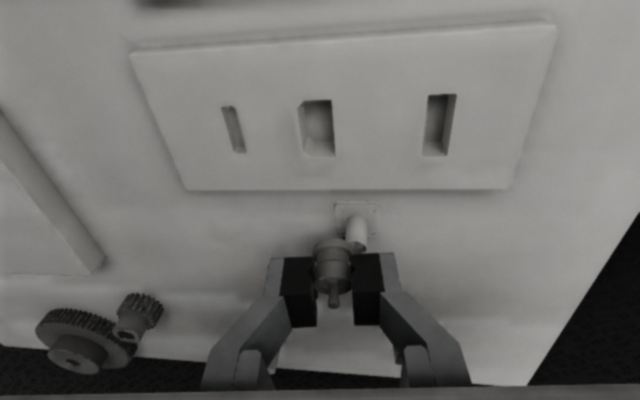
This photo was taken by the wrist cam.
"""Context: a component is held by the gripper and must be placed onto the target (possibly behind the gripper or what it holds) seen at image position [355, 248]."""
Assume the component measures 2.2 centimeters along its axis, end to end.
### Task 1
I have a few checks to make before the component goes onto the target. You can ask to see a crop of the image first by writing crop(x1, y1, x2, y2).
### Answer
crop(280, 200, 400, 320)
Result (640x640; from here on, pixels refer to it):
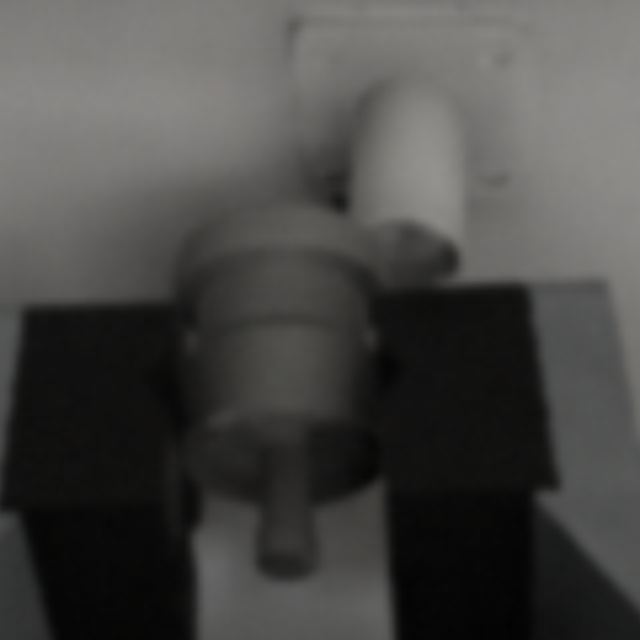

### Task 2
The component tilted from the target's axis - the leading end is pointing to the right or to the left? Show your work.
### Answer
Leading end at (280, 261)
20 mm back along its center line: (286, 537)
If it were straight, that would be at (249, 509)
The difference has a component of 38.3 px to the right
At about 16.63 px/mm, that's 38.3 / 16.63 = 2.3 mm
Its rear end leans asin(2.3 / 20) = 7° that way, so its leading end points to the left
Final answer: left

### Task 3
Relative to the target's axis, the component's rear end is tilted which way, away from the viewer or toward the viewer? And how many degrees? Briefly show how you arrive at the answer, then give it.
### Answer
Leading end at (280, 261)
20 mm back along its center line: (286, 537)
If it were straight, that would be at (249, 509)
The difference has a component of 28.3 px away from the viewer
At about 9.8 px/mm, that's 28.3 / 9.8 = 2.9 mm
Its rear end leans asin(2.9 / 20) = 8° that way, so its leading end points toward the viewer
Final answer: away, 8 degrees

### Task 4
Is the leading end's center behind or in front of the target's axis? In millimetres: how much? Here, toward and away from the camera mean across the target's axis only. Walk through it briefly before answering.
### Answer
Leading end at (280, 261), target at (403, 257)
Gap along the axis ≈ 3.8 mm
Pushed straight on, it lands at (285, 220)
Its miss has a component of 25.0 px toward the viewer
Scale that way ≈ 9.87 px/mm
Offset = 25.0 / 9.87 = 2.5 mm
Final answer: in front, 2.5 mm
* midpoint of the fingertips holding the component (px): (282, 341)
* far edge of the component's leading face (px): (275, 319)
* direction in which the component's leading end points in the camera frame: [0.01, -0.74, 0.67]
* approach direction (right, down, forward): [0.12, -0.63, 0.77]
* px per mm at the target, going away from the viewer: 9.8
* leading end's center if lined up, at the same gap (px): (401, 299)
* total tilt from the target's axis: 11 degrees
